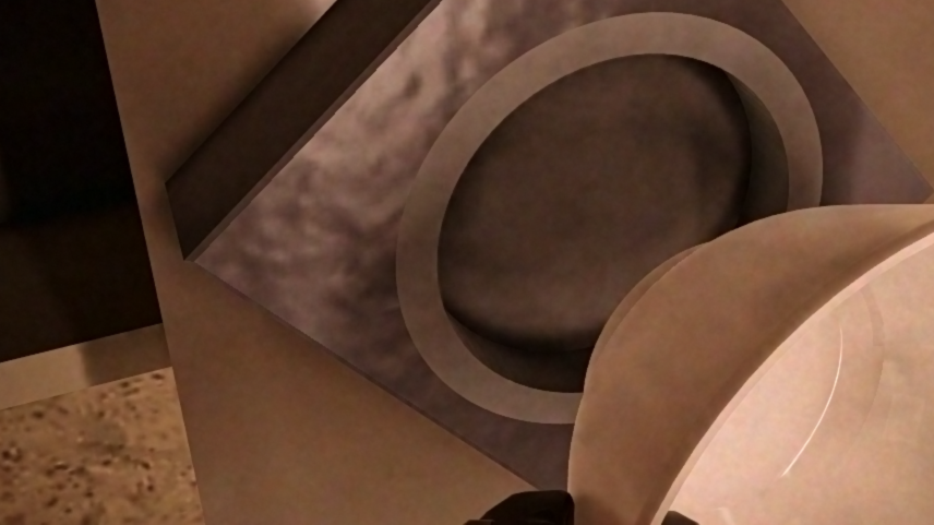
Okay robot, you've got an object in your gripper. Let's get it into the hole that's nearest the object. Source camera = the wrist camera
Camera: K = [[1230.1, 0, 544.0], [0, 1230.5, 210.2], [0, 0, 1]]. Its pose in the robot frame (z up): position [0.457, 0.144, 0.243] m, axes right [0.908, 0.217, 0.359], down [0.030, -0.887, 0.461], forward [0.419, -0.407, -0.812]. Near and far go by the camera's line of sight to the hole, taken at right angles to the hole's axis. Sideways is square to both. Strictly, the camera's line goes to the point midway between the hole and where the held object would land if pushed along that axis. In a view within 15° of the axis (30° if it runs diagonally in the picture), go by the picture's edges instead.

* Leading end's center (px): (703, 364)
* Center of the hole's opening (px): (621, 234)
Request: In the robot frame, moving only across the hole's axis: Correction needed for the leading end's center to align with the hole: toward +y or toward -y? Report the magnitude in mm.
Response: +y, 12 mm
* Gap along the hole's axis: 33 mm
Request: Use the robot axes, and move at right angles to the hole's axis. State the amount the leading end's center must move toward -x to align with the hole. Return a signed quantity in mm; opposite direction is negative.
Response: 7
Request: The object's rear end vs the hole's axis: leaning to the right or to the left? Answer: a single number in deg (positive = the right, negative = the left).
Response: 8
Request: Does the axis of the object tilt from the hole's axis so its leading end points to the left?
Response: Yes
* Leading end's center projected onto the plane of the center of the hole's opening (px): (635, 282)
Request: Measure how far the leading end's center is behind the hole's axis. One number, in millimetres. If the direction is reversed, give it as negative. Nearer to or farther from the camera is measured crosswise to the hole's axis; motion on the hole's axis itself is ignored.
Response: 13
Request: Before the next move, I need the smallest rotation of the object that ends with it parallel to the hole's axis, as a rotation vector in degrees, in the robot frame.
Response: [6, -5, 0]
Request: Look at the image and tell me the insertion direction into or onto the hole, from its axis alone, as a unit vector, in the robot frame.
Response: [0.00, 0.00, -1.00]
